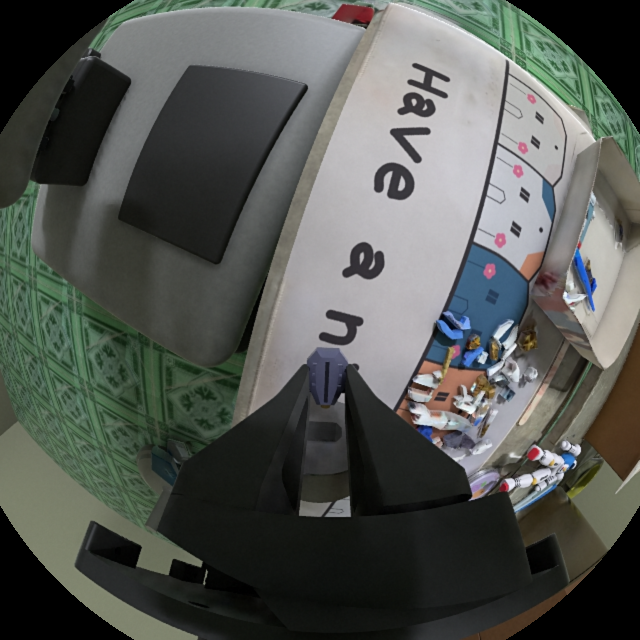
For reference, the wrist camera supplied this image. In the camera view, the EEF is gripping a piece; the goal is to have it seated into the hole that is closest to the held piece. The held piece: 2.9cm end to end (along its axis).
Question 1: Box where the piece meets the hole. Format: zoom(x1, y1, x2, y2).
zoom(220, 310, 390, 480)
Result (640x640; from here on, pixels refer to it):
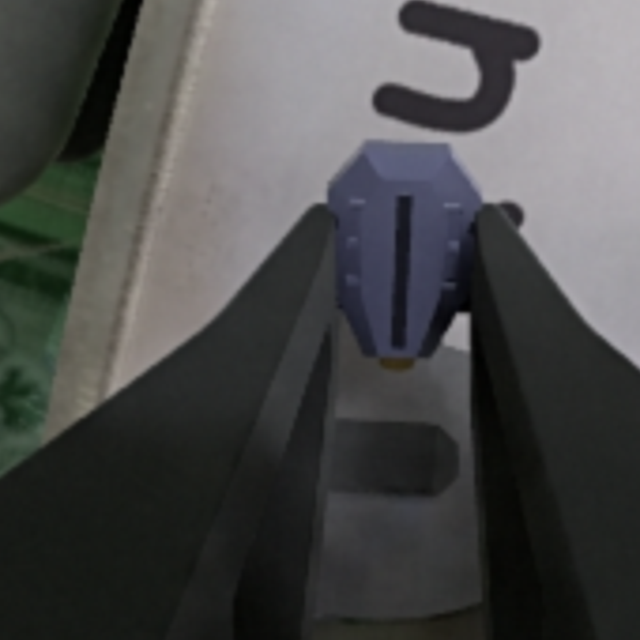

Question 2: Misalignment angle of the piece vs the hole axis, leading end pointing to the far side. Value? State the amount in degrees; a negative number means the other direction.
-5

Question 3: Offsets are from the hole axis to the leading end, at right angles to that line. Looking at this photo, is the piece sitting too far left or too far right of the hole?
It's sitting too far right.

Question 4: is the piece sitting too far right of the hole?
yes

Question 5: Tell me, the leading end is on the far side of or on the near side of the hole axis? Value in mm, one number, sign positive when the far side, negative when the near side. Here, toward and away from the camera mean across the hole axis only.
-2.7

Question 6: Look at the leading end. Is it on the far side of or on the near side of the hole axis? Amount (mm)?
2.7 mm to the near side

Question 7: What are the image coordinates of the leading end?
(397,361)

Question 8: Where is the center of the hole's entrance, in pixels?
(378,456)

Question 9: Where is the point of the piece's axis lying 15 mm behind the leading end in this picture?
(402,254)

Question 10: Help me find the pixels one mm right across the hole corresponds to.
7.3

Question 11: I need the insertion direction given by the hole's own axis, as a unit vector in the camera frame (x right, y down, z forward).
[-0.03, 0.95, 0.30]

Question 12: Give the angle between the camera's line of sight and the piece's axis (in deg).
58

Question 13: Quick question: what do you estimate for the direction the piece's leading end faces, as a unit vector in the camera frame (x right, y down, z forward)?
[-0.03, 0.97, 0.22]

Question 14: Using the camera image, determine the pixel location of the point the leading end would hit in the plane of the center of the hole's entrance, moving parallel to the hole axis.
(391,469)

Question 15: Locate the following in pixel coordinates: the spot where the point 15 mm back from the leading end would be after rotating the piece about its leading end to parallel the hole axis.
(401,260)
